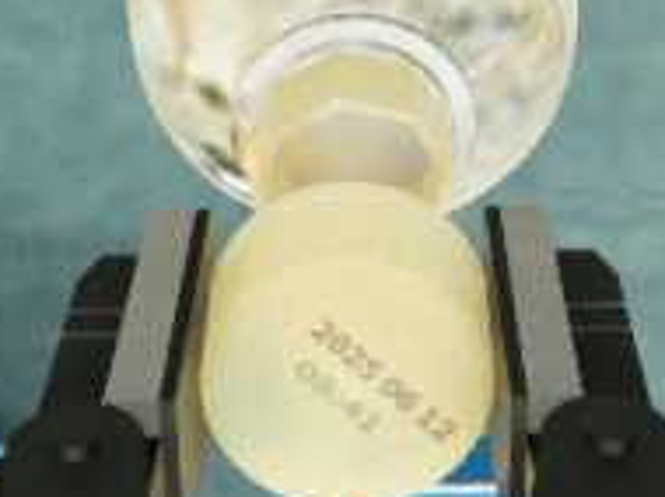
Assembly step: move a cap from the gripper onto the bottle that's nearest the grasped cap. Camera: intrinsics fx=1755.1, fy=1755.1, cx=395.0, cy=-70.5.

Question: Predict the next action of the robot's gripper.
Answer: Tilt the cap's rear end 4.6 degrees further from the camera, pivoting on its leading end. Then push it straight on.

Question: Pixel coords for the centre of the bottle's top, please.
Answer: (353, 188)

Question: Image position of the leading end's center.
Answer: (349, 305)

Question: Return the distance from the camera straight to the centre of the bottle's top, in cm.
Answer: 21.7 cm

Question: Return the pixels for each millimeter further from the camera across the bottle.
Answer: 7.0

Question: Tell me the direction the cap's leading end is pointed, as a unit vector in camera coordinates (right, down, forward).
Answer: [-0.01, -0.33, 0.94]

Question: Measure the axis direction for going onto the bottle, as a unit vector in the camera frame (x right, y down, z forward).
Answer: [-0.02, -0.40, 0.92]

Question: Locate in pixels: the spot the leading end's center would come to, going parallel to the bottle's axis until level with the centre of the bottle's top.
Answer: (349, 190)

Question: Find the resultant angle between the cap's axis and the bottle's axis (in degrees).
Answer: 4.6 degrees
